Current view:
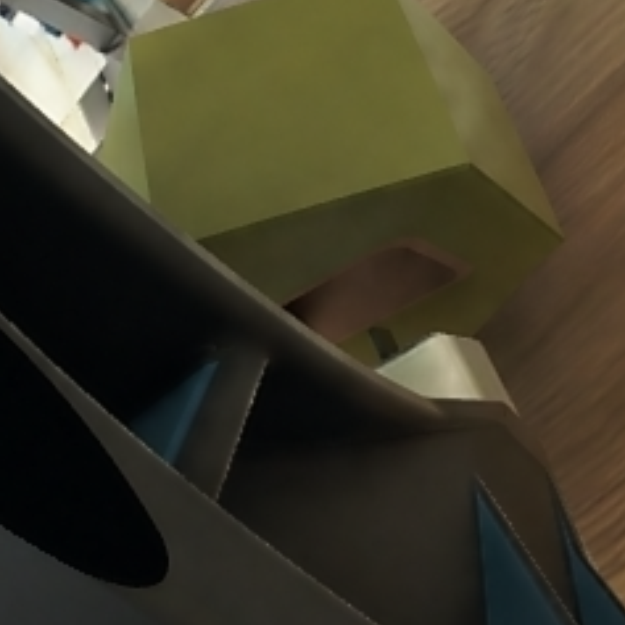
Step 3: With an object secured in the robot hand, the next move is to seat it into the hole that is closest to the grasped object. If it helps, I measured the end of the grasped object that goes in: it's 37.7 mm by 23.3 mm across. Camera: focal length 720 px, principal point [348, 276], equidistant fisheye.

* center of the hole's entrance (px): [342, 308]
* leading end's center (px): [351, 347]
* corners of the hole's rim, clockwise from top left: [217, 342], [397, 242], [465, 274], [301, 357]
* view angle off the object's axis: 71°
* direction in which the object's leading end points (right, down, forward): [-0.40, -0.82, 0.41]
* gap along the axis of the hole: 7.7 mm
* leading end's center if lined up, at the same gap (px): [353, 347]
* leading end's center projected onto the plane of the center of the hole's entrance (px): [340, 308]
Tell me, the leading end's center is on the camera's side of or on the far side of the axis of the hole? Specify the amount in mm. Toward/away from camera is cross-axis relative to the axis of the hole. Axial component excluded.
0.2 mm to the camera's side
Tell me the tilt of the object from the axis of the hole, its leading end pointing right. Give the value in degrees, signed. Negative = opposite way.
-8
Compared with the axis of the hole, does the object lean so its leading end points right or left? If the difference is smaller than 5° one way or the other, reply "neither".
left
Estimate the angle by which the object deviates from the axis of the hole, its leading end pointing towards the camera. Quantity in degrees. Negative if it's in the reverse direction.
-1
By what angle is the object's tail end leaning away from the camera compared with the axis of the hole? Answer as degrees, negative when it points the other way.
-1
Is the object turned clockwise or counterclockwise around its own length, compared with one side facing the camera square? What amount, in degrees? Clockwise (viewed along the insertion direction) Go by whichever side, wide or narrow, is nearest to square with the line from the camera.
28° counterclockwise
